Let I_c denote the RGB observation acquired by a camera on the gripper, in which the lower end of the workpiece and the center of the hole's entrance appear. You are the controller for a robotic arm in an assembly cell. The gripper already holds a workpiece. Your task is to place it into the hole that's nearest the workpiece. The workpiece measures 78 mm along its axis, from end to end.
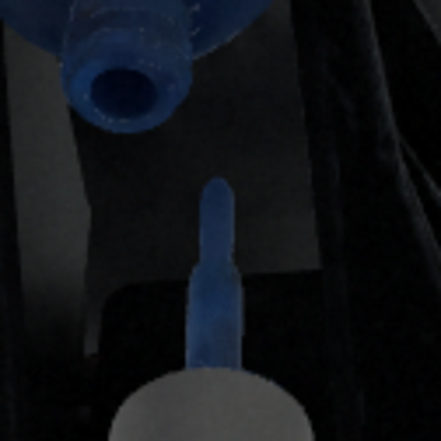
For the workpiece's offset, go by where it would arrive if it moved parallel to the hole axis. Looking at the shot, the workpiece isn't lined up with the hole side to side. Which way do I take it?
Left
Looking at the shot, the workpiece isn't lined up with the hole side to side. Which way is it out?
Right
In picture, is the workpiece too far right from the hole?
Yes
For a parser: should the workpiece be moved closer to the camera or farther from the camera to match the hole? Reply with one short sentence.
It should be moved closer to the camera.
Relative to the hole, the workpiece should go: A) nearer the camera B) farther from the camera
A
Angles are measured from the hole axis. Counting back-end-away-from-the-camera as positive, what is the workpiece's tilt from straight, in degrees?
-8 degrees
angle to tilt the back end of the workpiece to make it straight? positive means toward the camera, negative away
-8°
